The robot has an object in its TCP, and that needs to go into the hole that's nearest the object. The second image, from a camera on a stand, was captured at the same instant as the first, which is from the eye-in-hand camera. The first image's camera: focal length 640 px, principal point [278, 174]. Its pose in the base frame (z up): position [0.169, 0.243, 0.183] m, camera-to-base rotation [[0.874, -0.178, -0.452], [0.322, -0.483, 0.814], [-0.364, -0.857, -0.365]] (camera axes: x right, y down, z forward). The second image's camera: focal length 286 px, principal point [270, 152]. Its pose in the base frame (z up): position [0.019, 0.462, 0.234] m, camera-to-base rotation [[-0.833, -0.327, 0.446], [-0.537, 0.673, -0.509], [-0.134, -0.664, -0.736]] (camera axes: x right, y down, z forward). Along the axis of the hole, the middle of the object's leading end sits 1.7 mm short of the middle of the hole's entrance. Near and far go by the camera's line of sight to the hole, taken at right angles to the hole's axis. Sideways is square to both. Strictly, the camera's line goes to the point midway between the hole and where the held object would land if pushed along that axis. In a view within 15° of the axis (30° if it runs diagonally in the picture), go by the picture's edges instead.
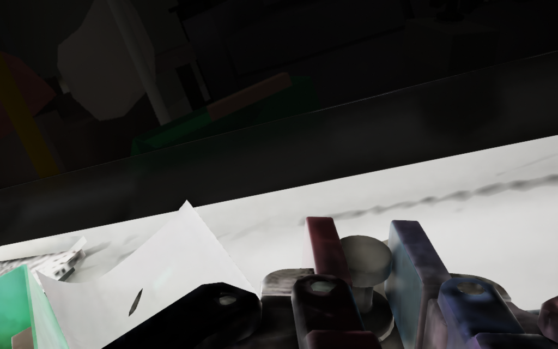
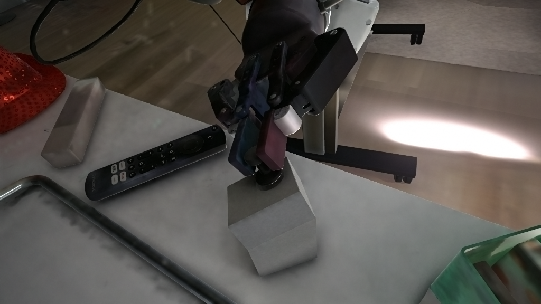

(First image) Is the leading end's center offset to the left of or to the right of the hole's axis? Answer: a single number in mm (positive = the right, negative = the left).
0.2

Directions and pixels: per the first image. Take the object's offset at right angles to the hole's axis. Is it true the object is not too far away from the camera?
Yes

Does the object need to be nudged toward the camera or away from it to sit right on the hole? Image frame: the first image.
Away from it

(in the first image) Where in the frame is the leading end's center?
[355, 317]

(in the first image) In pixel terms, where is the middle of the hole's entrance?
[354, 317]

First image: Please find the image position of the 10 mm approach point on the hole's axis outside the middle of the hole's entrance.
[357, 289]

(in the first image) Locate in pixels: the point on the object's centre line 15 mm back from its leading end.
[359, 273]

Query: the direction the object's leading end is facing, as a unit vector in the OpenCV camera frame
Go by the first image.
[-0.01, 0.86, 0.50]

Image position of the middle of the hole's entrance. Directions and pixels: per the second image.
[269, 179]

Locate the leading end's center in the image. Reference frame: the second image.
[269, 175]

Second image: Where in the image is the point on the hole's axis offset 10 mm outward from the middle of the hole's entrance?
[263, 168]

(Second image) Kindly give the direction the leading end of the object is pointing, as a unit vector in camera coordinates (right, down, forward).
[0.46, 0.73, 0.51]

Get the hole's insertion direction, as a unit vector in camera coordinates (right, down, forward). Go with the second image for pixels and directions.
[0.45, 0.74, 0.50]

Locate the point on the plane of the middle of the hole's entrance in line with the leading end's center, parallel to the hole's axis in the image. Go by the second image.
[270, 177]

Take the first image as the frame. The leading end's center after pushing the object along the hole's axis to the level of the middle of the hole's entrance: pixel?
[354, 321]
